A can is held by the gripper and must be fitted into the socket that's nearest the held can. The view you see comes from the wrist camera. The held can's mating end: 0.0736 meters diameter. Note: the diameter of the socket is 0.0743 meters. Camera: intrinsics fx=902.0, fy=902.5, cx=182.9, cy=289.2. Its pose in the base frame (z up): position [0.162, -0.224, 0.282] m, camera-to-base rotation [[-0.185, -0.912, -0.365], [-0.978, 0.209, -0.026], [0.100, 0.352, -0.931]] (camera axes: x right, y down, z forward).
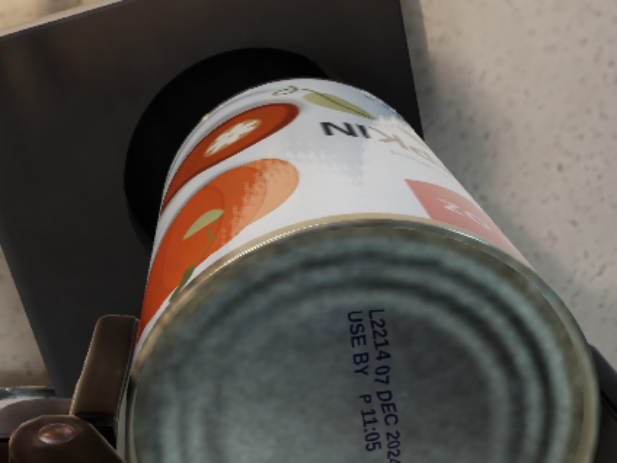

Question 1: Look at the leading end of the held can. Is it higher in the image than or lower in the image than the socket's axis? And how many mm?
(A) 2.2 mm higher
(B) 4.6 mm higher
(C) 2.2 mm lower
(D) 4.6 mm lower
D

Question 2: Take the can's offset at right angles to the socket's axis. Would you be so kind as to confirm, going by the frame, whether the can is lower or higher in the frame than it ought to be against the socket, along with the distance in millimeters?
Lower, 4.6 mm

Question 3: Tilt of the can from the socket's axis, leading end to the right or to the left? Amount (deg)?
Right, 7.6°

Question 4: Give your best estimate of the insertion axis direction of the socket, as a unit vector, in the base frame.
[0.00, 0.00, -1.00]

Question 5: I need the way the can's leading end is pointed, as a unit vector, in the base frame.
[0.02, -0.14, -0.99]

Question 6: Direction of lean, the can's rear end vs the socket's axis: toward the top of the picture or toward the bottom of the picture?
Down

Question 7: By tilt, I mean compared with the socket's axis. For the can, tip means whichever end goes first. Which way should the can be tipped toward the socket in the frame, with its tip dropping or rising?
dropping

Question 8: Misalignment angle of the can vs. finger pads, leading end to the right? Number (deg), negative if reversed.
-0.3

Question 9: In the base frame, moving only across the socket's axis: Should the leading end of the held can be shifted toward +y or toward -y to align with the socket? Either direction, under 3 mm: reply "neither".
+y

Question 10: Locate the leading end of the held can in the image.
[297, 215]

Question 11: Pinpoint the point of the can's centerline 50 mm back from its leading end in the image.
[317, 288]

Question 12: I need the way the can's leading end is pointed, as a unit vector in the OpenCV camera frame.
[0.03, -0.39, 0.92]

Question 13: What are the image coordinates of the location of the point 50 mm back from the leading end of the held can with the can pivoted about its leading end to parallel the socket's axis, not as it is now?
[348, 278]

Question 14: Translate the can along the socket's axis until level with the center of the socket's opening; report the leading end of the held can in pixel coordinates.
[282, 195]
